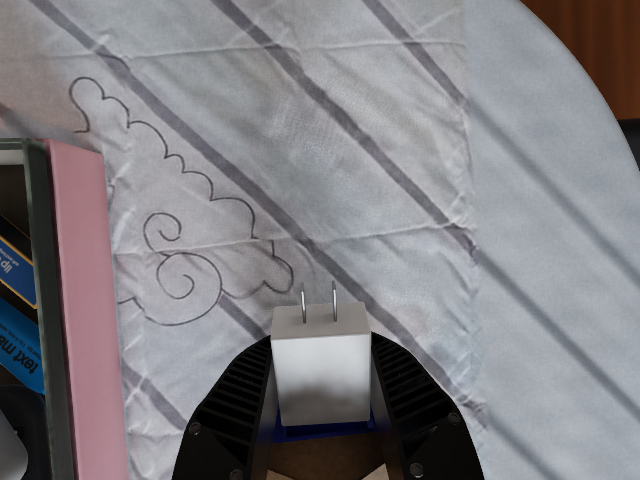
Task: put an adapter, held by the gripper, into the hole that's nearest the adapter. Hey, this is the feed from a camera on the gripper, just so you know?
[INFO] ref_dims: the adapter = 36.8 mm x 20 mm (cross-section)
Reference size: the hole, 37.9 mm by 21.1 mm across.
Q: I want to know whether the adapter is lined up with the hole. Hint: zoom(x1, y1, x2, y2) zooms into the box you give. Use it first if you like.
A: zoom(200, 210, 450, 460)
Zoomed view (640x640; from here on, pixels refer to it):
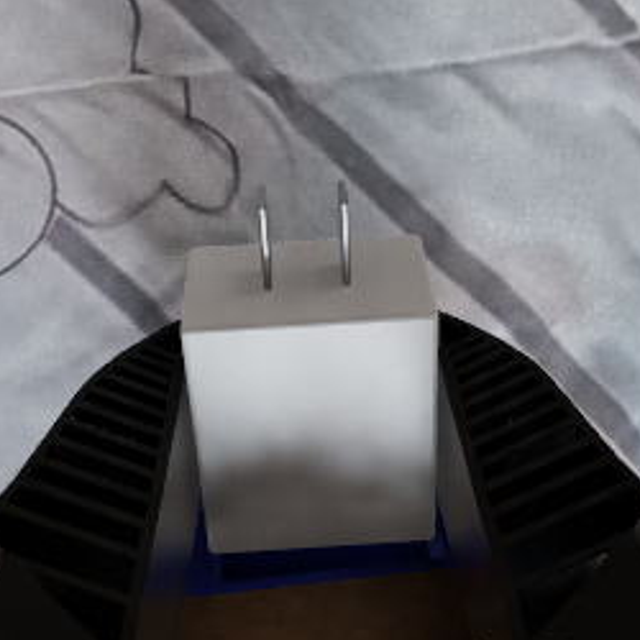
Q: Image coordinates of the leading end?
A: (319, 499)
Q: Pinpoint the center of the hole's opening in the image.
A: (324, 522)
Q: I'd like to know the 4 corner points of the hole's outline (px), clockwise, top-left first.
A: (214, 492), (421, 470), (446, 556), (213, 583)
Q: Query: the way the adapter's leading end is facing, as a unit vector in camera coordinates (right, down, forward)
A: [0.05, 0.90, 0.44]
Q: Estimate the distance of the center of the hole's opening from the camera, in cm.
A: 18.6 cm
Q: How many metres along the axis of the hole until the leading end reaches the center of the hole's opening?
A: 0.0048 m
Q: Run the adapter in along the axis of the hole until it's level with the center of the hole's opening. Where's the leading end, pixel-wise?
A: (321, 522)
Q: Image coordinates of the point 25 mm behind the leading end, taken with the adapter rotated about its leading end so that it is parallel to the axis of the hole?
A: (311, 372)
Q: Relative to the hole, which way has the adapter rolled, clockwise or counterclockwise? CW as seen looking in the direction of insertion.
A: clockwise
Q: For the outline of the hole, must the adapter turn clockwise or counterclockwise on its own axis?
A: counterclockwise
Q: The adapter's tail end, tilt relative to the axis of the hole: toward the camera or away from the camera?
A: toward
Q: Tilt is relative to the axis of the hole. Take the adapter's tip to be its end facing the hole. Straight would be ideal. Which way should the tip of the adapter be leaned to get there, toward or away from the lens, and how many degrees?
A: Toward the lens, 9°
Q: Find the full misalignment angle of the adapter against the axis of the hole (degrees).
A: 9 degrees
